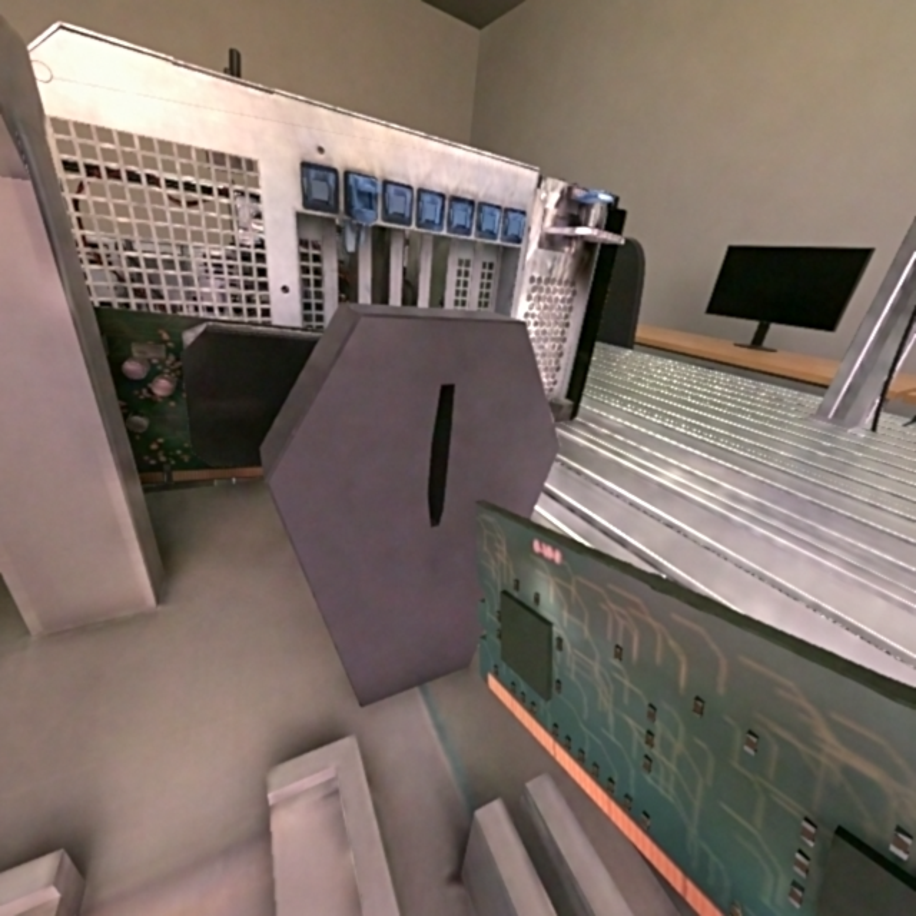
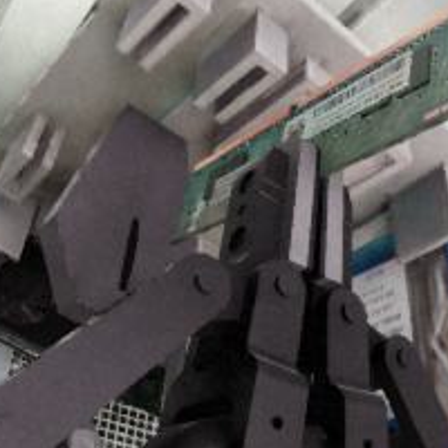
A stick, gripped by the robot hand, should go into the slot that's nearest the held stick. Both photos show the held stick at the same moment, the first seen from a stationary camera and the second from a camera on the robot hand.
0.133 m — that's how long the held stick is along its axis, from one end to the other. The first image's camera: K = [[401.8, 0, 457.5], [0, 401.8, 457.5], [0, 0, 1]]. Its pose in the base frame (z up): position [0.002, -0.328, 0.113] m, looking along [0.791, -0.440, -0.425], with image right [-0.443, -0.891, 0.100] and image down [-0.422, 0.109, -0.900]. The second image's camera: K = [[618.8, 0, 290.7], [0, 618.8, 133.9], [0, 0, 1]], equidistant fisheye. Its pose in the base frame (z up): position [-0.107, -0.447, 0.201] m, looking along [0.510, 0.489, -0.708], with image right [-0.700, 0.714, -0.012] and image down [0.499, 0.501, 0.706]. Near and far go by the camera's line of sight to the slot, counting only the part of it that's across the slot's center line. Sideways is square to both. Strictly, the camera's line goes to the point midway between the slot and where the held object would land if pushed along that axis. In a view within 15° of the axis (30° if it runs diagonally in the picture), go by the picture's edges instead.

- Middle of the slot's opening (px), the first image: (439, 461)
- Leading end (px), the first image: (480, 592)
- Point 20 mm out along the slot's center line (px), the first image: (488, 514)
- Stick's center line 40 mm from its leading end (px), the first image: (783, 826)
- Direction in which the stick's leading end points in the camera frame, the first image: [-0.53, -0.17, 0.83]
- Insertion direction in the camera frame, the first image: [-0.44, -0.42, 0.79]
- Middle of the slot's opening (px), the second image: (130, 253)
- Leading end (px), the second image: (182, 205)
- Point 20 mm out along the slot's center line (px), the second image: (160, 231)
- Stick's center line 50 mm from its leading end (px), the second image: (264, 161)
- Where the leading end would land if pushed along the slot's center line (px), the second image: (142, 234)
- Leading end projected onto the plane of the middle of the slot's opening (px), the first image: (420, 507)
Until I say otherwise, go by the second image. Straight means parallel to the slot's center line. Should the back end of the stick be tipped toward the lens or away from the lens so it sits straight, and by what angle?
Away from the lens, 15°
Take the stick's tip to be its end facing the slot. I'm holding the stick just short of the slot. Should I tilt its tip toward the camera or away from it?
Toward the camera.
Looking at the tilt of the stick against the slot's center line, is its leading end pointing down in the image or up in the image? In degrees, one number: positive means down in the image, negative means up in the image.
-4
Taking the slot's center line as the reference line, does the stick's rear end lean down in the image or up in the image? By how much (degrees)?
Down, 4°
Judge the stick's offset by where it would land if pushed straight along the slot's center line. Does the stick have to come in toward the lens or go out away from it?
in
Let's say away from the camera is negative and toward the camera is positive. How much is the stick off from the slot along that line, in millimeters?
-10 mm
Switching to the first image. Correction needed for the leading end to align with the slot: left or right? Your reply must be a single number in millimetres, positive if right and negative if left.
9
